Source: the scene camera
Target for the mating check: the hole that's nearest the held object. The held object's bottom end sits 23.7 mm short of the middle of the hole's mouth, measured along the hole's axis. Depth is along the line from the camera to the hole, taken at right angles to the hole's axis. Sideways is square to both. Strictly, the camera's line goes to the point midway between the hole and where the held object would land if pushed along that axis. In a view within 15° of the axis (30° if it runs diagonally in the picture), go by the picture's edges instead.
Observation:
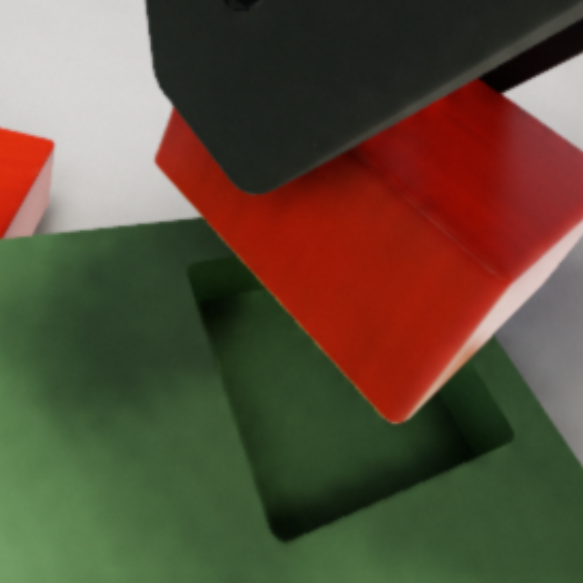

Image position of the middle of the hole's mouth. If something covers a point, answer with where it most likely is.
(347, 349)
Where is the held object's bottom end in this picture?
(362, 228)
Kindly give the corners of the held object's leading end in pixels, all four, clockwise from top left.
(145, 160), (347, 119), (542, 284), (392, 436)
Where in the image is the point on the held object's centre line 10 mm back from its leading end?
(407, 152)
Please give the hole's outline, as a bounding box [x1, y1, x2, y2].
[183, 233, 519, 547]
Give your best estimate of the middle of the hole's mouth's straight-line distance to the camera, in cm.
8.4 cm
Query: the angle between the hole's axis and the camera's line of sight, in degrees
39
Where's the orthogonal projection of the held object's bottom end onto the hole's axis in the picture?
(422, 226)
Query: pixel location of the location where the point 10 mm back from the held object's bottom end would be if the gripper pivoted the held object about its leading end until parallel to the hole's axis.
(400, 156)
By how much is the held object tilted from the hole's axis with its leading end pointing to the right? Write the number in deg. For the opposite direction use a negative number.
-2
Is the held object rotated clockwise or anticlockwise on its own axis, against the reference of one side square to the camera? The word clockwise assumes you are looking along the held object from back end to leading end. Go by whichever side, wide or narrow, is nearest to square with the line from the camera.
clockwise
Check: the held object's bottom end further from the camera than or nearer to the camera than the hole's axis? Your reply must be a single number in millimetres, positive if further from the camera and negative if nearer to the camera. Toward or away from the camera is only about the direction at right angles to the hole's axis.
-5.2
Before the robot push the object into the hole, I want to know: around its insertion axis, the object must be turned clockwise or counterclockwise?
Clockwise
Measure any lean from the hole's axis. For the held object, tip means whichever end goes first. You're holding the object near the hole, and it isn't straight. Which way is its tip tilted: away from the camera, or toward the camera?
toward
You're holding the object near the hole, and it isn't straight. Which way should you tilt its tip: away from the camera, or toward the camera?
away
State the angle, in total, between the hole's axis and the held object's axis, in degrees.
8
